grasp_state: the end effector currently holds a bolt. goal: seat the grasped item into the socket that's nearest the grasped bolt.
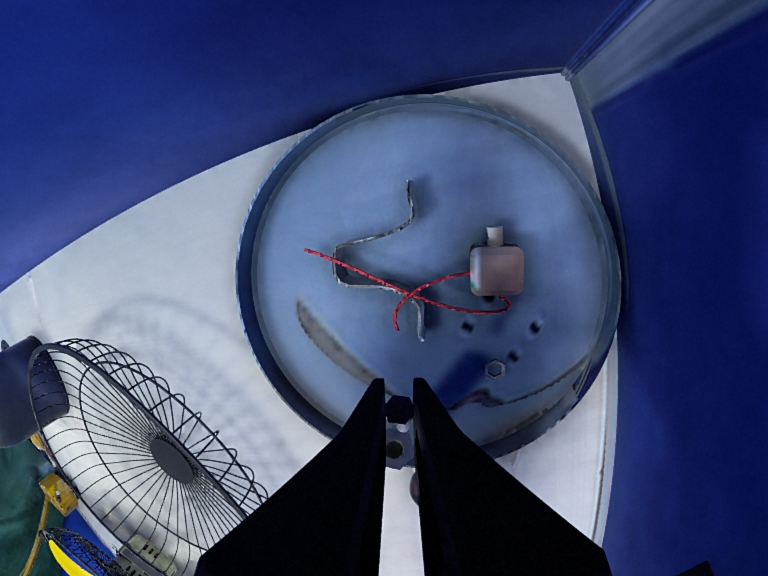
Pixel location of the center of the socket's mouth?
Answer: (393, 448)
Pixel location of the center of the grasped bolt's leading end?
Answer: (403, 426)
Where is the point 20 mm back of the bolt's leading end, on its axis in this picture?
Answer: (400, 416)
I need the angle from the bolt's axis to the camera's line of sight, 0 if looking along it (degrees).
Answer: 10
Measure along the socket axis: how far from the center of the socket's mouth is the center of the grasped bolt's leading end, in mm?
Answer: Unclear from nearly end-on: probably 9 to 25 mm. A side view would settle it.
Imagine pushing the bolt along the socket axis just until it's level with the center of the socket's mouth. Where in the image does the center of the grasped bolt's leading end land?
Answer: (402, 429)
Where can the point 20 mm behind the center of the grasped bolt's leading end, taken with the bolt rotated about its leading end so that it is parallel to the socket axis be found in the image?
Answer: (404, 421)
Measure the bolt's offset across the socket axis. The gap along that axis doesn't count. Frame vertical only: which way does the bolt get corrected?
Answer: Toward the bottom
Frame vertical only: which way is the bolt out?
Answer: Toward the top
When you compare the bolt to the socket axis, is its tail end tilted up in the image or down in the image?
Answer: Up
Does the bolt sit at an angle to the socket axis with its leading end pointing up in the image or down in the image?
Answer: Down
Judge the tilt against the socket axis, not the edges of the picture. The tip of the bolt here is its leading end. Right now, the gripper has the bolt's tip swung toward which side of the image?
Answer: Right
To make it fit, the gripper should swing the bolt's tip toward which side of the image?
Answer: Left
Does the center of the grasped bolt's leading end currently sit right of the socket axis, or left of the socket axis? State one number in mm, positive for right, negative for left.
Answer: 4
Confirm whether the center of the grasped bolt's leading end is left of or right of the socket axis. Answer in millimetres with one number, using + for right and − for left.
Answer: 4
